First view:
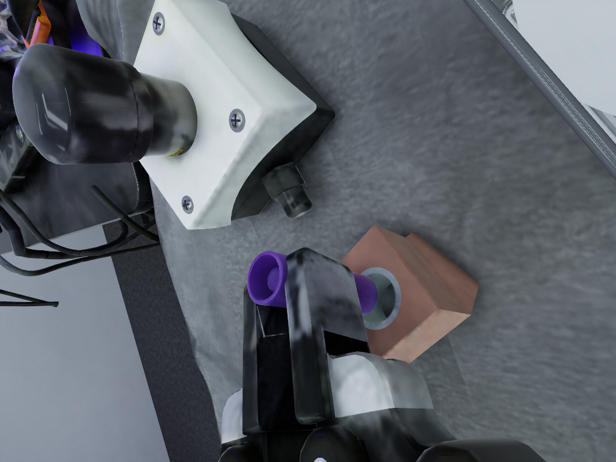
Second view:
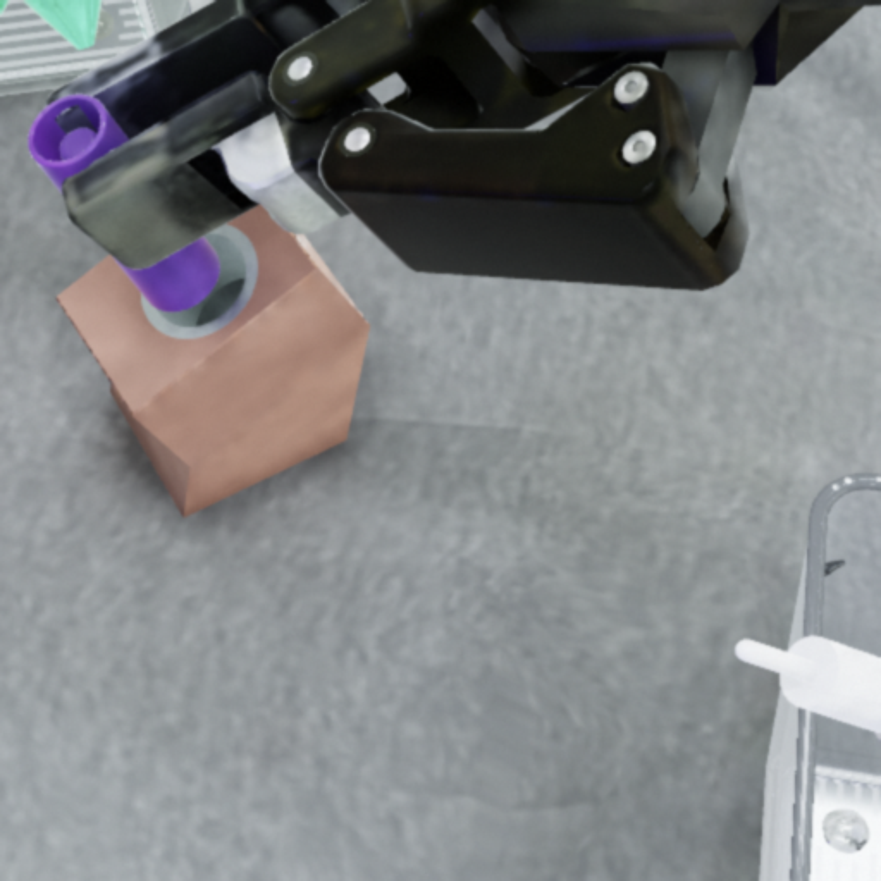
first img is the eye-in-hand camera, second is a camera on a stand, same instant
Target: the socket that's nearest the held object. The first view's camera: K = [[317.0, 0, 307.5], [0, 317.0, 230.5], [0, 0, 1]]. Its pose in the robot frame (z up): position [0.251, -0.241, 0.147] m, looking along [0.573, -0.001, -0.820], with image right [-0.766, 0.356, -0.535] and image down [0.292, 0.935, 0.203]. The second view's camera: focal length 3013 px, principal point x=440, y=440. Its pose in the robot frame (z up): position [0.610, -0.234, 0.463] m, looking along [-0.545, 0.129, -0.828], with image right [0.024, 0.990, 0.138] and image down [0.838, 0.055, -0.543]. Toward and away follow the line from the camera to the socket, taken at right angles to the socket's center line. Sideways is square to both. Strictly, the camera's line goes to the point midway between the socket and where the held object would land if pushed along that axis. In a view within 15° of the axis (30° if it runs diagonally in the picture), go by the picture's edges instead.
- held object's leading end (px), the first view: x=360, y=294
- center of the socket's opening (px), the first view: x=373, y=297
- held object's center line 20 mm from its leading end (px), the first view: x=324, y=288
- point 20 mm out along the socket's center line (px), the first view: x=336, y=290
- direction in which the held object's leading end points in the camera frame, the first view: [0.67, 0.24, 0.70]
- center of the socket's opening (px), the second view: x=199, y=280
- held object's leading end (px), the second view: x=182, y=276
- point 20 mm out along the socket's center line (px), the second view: x=147, y=227
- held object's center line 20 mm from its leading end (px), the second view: x=132, y=213
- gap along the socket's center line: 5.3 mm
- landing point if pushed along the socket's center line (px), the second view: x=195, y=290
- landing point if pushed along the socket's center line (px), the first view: x=369, y=296
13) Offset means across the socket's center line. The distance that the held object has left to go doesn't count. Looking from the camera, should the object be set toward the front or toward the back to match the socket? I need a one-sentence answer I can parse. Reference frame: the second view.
It should be set toward the back.
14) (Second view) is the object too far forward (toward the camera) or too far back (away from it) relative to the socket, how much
too far forward, 1.0 mm
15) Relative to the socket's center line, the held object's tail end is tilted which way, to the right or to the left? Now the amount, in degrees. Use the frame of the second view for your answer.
4° right
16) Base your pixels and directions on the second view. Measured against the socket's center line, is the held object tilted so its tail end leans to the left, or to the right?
right
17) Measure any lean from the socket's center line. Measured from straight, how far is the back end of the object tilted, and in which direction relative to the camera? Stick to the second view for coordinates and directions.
3°, away from the camera
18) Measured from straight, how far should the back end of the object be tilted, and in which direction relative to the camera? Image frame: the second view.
3°, toward the camera
